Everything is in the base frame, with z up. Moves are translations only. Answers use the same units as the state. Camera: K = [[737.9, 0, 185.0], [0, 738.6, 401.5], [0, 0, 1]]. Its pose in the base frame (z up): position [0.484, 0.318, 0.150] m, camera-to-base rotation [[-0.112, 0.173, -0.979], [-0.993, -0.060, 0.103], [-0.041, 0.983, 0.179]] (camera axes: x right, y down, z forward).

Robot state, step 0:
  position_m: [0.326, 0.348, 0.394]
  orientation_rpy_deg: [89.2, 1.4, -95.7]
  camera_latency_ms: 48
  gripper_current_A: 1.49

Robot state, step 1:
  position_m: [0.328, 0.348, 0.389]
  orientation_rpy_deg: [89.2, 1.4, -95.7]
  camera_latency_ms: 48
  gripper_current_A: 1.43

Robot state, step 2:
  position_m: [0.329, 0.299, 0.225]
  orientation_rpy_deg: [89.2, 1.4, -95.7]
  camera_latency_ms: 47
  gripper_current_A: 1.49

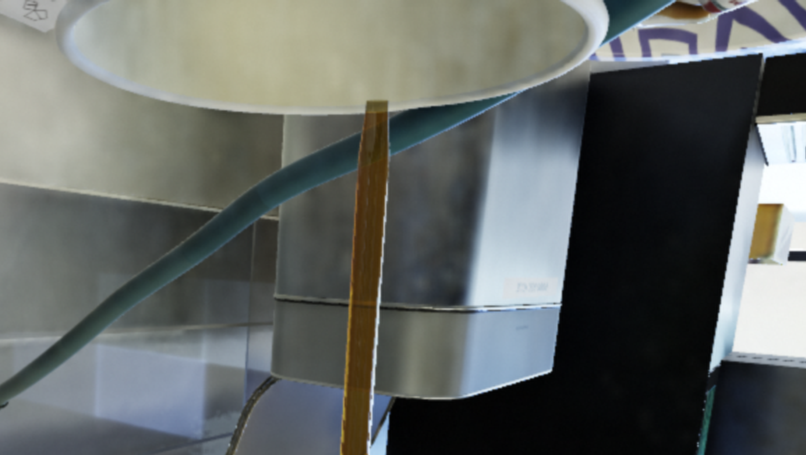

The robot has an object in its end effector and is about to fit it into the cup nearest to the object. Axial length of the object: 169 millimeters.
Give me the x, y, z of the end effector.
[0.329, 0.299, 0.225]

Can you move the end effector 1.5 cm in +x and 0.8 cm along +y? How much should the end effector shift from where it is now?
[0.015, 0.008, 0.000]
